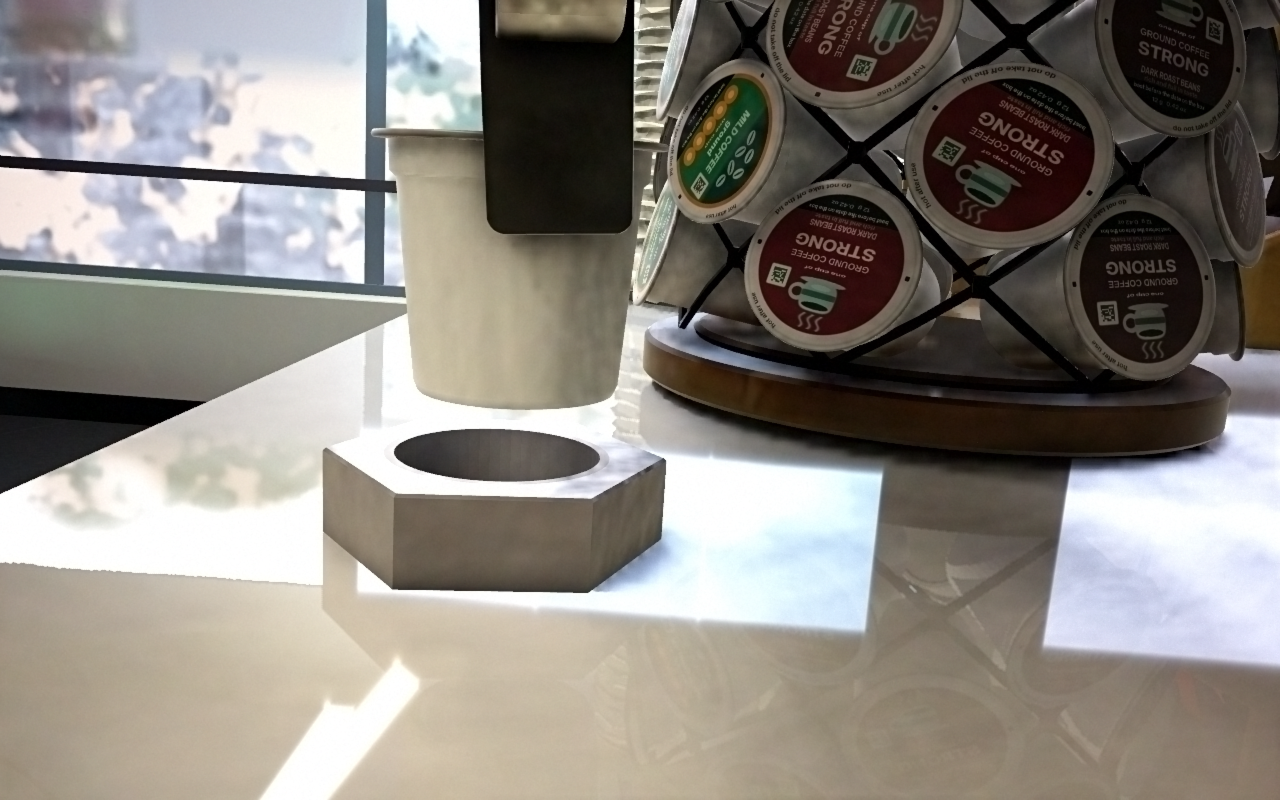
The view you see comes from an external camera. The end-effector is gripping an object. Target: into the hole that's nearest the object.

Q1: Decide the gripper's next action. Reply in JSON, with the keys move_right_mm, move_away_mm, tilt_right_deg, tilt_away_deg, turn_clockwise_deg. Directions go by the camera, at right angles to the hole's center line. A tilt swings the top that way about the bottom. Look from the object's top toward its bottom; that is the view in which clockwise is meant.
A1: {"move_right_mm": -2.9, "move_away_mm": 11.2, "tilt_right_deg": 1, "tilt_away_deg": 0, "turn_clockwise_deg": 0}
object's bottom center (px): (516, 390)
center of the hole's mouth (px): (498, 452)
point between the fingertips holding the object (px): (548, 227)
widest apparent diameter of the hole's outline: 205 px
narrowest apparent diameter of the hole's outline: 52 px
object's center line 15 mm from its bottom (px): (518, 308)
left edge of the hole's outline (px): (393, 449)
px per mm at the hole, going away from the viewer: 1.3
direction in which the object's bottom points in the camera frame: [-0.05, 0.98, 0.21]
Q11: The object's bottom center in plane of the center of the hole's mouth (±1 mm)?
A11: no
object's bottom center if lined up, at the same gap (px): (500, 378)
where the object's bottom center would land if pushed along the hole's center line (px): (512, 468)
